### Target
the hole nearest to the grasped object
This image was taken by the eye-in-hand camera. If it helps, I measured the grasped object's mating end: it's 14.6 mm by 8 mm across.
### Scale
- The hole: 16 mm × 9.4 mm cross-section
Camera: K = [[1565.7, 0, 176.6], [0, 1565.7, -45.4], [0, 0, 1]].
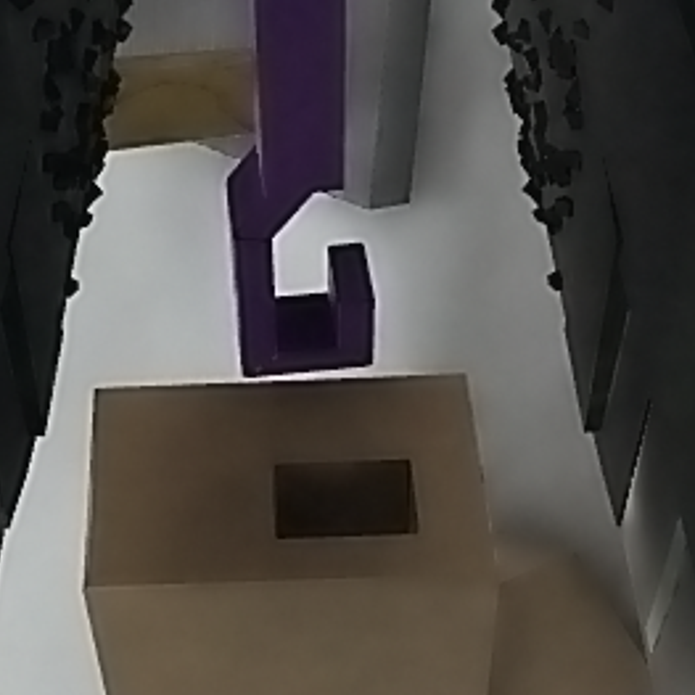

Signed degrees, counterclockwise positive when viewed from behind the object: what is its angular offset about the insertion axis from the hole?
+4

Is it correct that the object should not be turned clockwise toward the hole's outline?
No

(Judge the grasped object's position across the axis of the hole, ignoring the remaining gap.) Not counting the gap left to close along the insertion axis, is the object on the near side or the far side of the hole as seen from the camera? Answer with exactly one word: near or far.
far

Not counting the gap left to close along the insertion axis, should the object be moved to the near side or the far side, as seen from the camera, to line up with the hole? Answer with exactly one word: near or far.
near

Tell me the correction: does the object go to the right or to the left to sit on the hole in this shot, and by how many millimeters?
To the right, 4.1 millimeters
